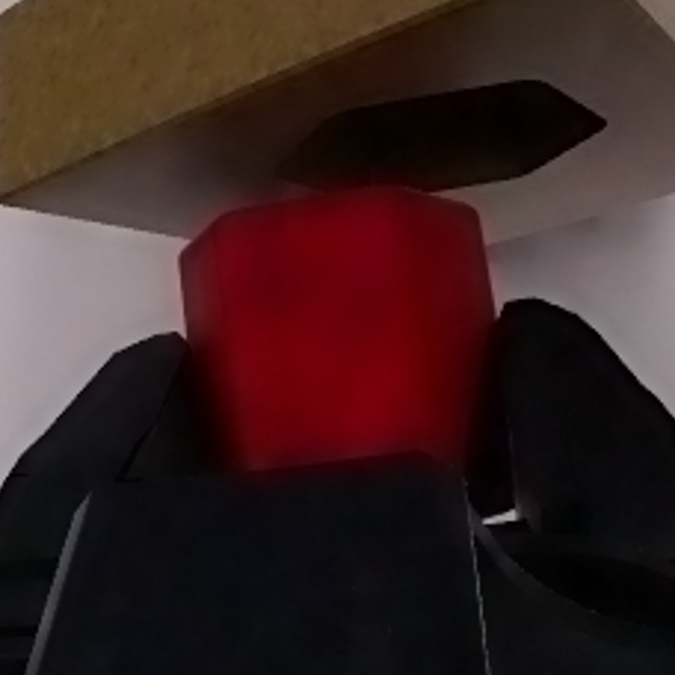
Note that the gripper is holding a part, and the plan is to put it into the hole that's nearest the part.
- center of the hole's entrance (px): (441, 149)
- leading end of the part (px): (326, 225)
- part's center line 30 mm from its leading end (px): (355, 441)
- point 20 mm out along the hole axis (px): (465, 294)
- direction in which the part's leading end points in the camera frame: [-0.13, -0.97, 0.22]
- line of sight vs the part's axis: 77.0°
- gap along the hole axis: 7 mm
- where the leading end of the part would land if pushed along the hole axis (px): (320, 181)
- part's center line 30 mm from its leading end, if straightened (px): (354, 441)
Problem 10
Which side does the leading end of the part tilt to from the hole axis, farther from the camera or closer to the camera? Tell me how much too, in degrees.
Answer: closer, 1.6°
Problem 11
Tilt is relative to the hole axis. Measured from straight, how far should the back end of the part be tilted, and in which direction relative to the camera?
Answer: 1.6°, toward the camera
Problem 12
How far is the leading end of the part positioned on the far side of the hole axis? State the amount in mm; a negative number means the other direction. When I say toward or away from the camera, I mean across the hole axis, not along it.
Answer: +6
